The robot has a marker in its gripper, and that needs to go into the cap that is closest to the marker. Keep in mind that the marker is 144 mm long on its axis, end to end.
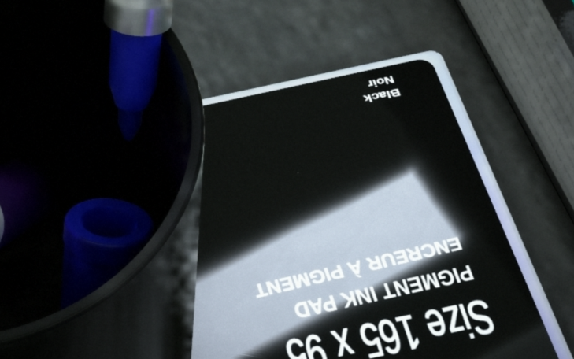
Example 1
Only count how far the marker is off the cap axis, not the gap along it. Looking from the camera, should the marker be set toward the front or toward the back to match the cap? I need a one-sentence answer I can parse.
It should be set toward the front.
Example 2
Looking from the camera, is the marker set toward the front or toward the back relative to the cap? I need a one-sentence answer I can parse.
It is set toward the back.
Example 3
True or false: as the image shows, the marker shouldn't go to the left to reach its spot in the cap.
False
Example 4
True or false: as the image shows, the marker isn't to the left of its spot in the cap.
True
